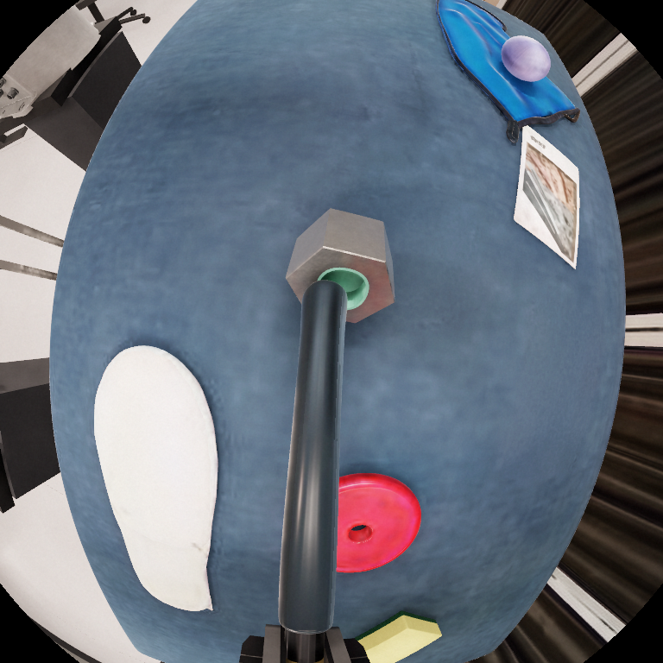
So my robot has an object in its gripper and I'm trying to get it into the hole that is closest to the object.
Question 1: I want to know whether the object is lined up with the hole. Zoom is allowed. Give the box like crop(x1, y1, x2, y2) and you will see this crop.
crop(220, 230, 500, 510)
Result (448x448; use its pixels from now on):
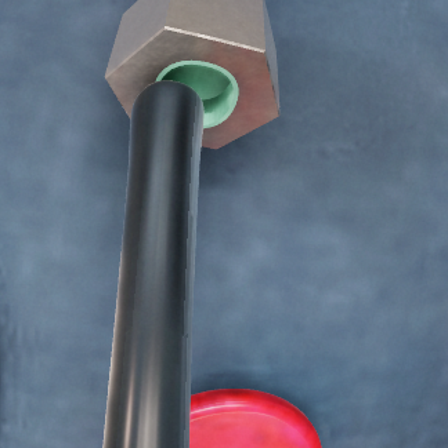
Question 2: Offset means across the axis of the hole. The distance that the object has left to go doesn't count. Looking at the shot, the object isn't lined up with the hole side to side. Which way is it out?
Left
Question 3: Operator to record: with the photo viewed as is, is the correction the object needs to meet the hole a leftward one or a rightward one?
Rightward
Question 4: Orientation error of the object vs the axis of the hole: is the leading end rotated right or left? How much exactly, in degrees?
Left, 3°
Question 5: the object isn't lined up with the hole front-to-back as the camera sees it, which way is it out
back, away from the camera
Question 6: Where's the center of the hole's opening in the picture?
(194, 97)
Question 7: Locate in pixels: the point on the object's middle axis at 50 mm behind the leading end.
(156, 269)
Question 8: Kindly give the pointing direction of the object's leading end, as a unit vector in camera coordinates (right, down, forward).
[0.04, -0.82, 0.57]
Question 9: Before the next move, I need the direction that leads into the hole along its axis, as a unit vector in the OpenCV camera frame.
[0.10, -0.82, 0.56]
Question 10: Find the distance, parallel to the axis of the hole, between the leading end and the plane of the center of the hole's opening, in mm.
3 mm
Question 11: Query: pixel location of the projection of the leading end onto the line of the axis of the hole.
(193, 105)
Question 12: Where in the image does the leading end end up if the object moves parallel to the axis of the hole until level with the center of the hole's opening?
(169, 97)
